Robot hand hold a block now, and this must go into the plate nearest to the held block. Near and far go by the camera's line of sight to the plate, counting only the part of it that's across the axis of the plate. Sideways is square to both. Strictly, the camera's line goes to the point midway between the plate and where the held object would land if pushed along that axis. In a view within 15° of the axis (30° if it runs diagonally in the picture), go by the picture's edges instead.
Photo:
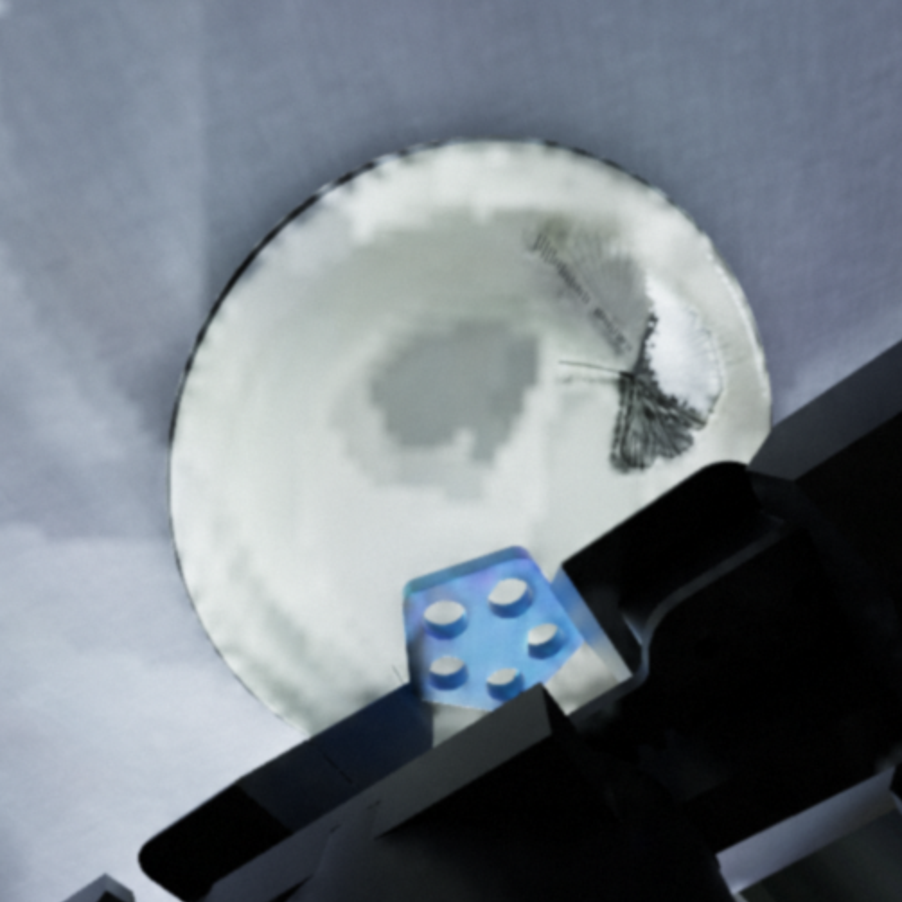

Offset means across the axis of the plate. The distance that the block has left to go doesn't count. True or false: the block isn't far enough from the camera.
False
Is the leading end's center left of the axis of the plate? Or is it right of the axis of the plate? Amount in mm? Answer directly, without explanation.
20.7 mm left
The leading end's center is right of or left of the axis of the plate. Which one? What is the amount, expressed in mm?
20.7 mm left
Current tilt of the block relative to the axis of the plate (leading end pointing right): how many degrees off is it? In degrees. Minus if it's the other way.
+8
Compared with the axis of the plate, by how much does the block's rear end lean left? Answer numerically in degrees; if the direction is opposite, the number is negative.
+8
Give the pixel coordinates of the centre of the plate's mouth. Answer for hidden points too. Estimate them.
(515, 551)
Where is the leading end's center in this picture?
(486, 630)
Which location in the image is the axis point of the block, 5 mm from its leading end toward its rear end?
(488, 639)
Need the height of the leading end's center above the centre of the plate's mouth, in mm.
12.4
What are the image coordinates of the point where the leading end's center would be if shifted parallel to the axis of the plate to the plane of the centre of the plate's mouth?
(474, 611)
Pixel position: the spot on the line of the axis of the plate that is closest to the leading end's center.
(529, 567)
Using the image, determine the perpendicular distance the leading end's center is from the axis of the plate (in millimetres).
22.3
